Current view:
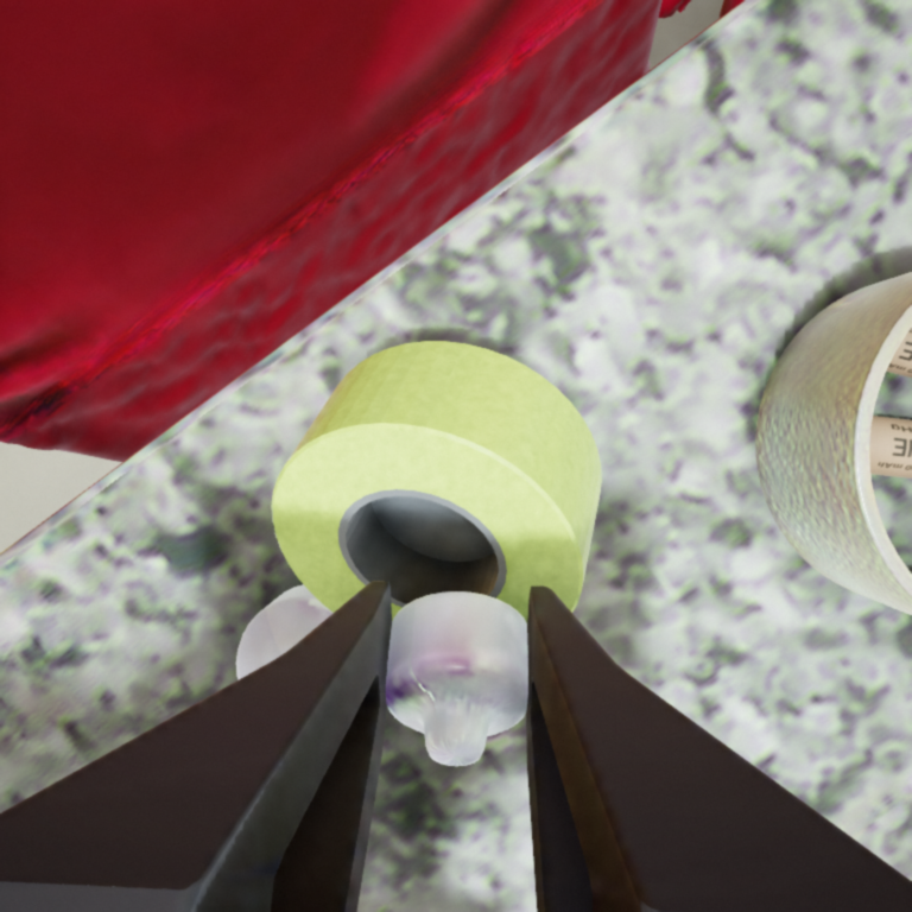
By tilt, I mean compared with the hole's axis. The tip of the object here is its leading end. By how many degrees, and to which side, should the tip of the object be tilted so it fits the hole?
13° to the right
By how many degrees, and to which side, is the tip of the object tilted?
13° to the left
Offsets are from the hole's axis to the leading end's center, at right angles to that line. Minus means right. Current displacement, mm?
-10 mm
